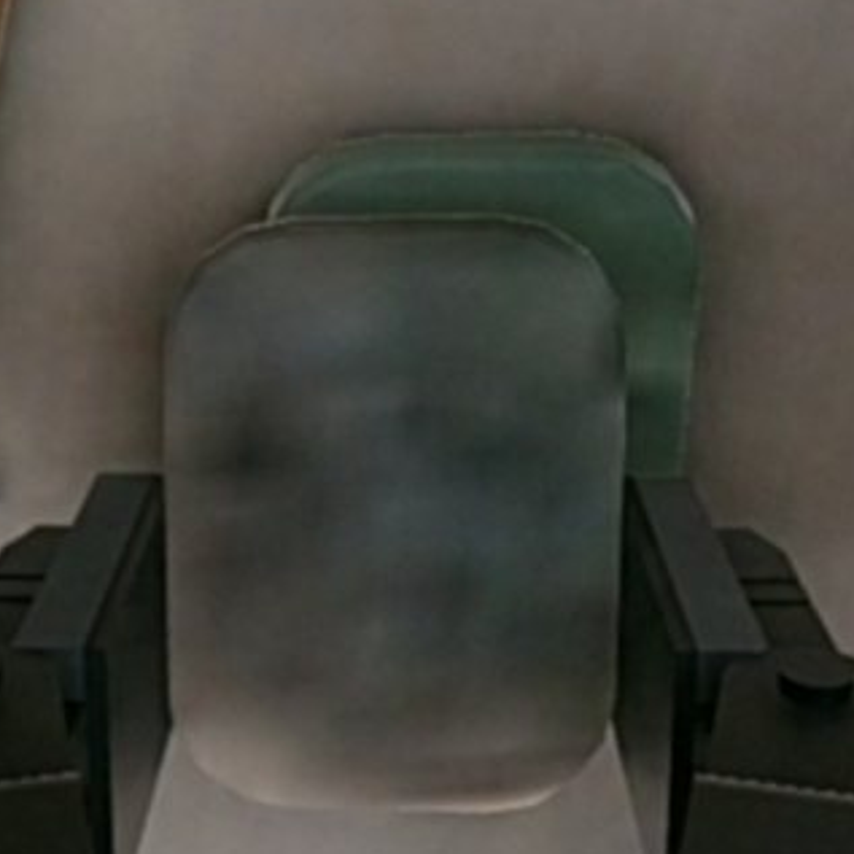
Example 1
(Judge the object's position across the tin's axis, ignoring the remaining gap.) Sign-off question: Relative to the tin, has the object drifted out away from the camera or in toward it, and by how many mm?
Out away from the camera, 2.6 mm
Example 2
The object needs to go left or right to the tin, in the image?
Right
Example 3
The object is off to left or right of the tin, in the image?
Left
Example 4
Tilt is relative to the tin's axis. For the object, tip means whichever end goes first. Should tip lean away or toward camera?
toward
